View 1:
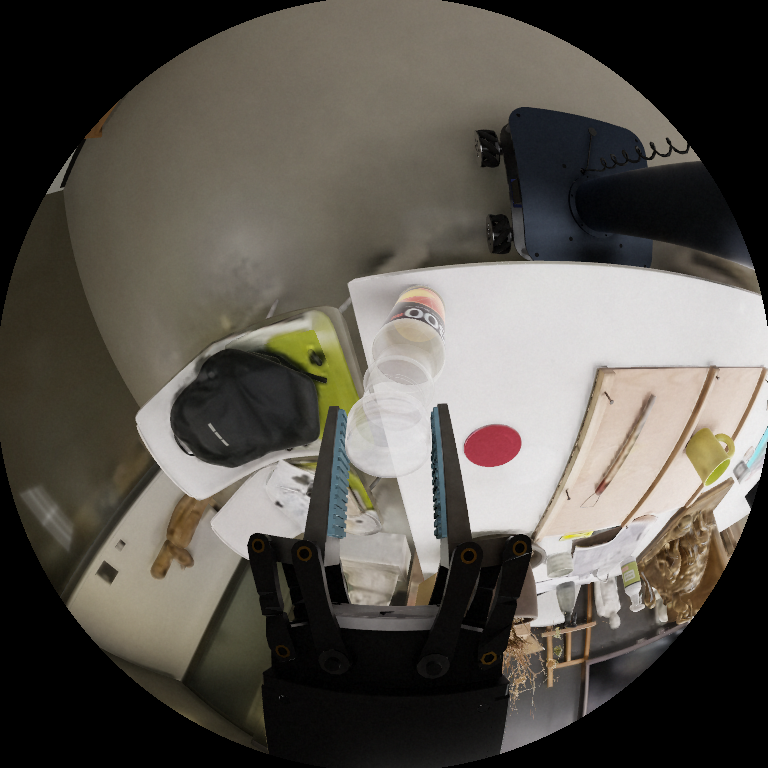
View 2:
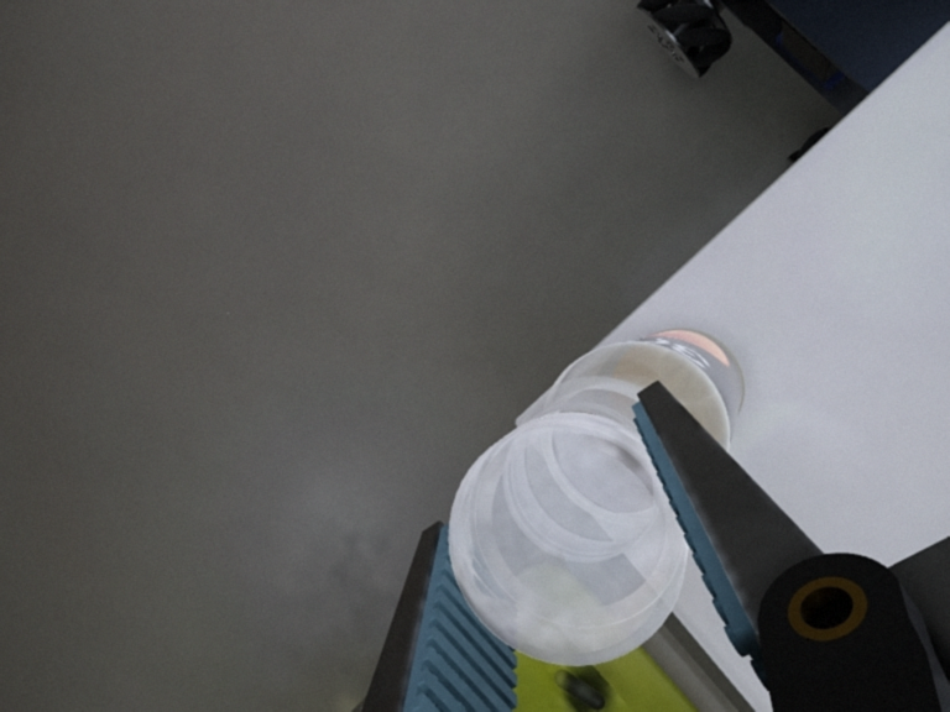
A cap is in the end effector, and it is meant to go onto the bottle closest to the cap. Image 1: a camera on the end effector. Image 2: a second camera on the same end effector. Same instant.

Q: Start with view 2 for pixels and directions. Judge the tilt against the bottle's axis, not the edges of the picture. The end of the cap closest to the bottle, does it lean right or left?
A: It leans left.
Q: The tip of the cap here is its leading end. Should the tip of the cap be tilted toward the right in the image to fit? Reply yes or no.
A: yes
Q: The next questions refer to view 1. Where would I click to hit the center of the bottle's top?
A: (393, 404)
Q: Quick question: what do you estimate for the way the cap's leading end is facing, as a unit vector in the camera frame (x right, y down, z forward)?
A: [0.02, -0.52, 0.85]
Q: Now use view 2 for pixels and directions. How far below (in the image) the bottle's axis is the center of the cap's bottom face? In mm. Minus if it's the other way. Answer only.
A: 4
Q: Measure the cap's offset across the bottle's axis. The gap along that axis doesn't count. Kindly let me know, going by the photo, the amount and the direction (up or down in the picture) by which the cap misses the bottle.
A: Down, 4 mm
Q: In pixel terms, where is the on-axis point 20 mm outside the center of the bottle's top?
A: (548, 511)
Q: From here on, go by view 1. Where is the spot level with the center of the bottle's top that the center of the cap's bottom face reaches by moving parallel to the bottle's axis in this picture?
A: (392, 411)
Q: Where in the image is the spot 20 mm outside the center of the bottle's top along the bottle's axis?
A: (385, 429)
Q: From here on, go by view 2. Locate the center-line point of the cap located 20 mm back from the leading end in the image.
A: (559, 545)
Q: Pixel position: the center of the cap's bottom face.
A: (575, 520)
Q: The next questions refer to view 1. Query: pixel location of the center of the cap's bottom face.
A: (388, 423)
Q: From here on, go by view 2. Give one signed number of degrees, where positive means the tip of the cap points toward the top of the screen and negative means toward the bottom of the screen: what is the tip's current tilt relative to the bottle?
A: -7
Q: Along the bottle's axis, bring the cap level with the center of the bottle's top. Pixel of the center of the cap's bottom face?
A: (588, 505)
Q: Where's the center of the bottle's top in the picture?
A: (578, 482)
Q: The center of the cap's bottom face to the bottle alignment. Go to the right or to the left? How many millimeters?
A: left, 2 mm
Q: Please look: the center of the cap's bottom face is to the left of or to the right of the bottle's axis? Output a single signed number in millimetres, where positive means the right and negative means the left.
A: 2
